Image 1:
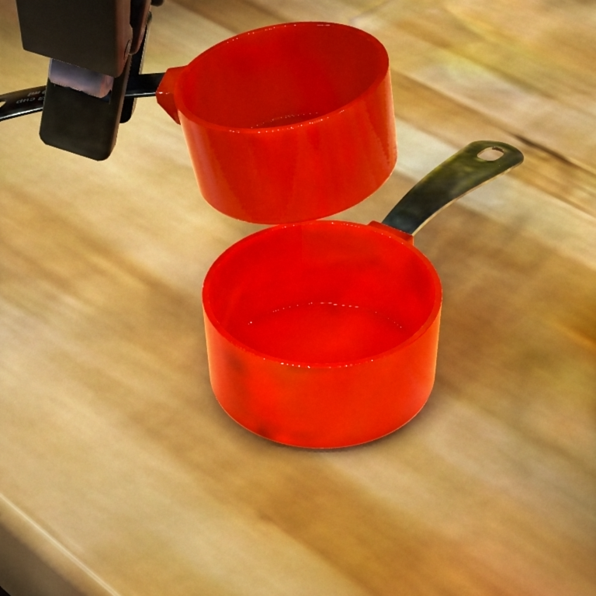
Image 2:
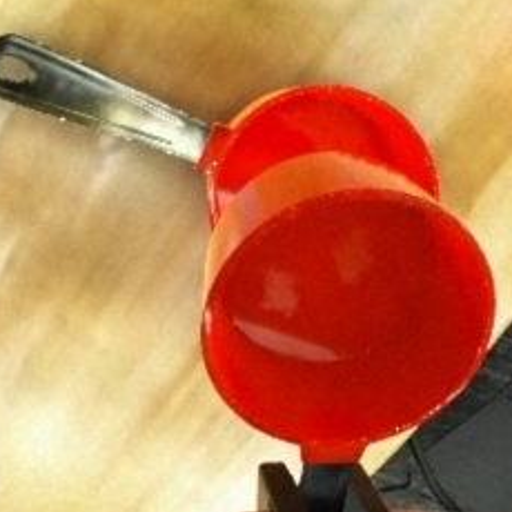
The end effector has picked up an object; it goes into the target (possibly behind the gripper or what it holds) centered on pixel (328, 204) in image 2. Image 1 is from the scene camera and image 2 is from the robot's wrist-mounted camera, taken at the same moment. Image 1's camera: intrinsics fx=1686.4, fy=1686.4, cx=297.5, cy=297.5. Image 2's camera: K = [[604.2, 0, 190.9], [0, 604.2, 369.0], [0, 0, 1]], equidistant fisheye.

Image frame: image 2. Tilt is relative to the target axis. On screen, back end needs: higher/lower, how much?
Higher, 9°

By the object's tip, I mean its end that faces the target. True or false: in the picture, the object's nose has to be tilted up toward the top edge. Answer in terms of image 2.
False

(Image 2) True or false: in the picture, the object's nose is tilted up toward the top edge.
True

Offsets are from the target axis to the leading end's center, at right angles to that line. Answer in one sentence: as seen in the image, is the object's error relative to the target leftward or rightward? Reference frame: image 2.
Its error is leftward.

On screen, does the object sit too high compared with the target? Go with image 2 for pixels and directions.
No

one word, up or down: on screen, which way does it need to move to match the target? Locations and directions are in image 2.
up

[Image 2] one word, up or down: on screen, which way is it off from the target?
down
